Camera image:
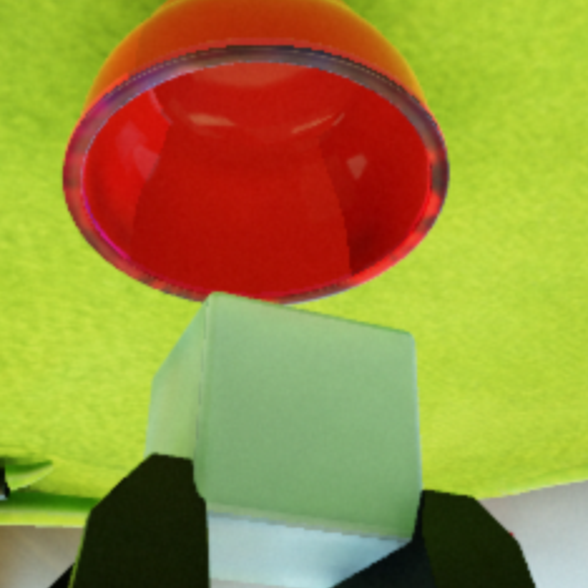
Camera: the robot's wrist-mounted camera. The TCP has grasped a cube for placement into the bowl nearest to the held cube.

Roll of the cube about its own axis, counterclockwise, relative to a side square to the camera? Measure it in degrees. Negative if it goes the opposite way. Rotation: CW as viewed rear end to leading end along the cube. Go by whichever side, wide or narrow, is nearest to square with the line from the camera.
-20

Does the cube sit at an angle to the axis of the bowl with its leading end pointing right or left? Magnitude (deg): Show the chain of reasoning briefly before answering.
Leading end at (278, 352)
20 mm back along its center line: (273, 523)
If it were straight, that would be at (284, 514)
The difference has a component of 11.9 px left
At about 9.53 px/mm, that's 11.9 / 9.53 = 1.2 mm
Its rear end leans asin(1.2 / 20) = 3° that way, so its leading end points right
=> Right, 3°

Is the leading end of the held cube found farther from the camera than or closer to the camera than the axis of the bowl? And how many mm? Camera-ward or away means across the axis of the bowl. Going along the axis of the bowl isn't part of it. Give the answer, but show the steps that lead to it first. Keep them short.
Leading end at (278, 352), bowl at (258, 196)
Gap along the axis ≈ 18.2 mm
Pushed straight in, it lands at (273, 233)
Its miss has a component of 37.0 px farther from the camera
Scale that way ≈ 5.21 px/mm
Offset = 37.0 / 5.21 = 7.1 mm
=> Farther, 7.1 mm

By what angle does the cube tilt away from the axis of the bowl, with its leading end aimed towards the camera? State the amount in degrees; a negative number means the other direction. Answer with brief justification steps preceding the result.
If it were straight, the cube would be seen about 57° from end-on
It's seen about 64° from end-on
Its rear end leans 64 - 57 = 7° farther from the camera, so its leading end points closer to the camera
=> 7
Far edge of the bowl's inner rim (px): (262, 299)
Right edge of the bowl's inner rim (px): (430, 190)
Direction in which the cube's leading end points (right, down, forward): [0.01, -0.83, 0.55]
